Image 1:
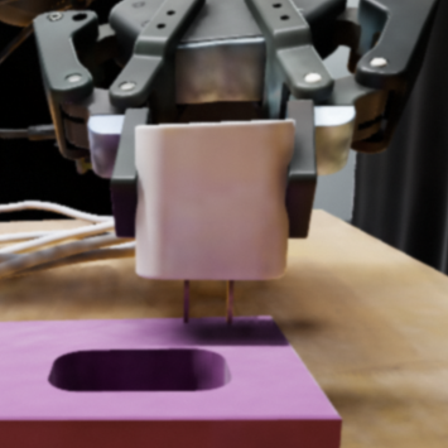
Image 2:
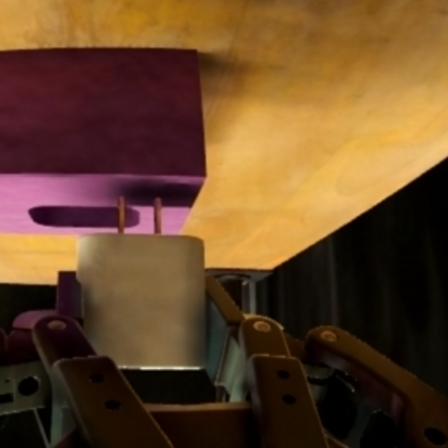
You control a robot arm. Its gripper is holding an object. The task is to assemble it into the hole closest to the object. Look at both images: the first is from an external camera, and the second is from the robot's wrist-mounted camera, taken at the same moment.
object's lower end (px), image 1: x=207, y=322
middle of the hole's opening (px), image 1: x=138, y=368
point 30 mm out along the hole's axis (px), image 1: x=135, y=254
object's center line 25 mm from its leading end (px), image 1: x=209, y=239
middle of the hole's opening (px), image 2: x=84, y=217
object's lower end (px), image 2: x=138, y=198
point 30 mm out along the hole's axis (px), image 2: x=82, y=289
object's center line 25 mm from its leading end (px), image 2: x=139, y=269
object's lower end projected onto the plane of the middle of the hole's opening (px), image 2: x=138, y=192
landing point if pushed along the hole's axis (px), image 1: x=207, y=329
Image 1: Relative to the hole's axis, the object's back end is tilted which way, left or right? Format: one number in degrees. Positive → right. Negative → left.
1
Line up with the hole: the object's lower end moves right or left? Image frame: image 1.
left
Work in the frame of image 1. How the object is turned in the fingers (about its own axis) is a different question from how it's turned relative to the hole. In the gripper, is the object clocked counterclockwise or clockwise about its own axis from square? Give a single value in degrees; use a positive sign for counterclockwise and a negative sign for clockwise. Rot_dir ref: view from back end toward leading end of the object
3
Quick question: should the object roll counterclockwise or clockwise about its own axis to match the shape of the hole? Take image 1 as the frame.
counterclockwise
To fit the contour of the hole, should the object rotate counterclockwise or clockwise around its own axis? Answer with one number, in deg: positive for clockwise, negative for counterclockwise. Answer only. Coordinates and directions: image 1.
-5
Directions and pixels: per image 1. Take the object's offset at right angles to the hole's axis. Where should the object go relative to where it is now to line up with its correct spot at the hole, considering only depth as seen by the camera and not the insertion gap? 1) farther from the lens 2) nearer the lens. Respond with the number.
2
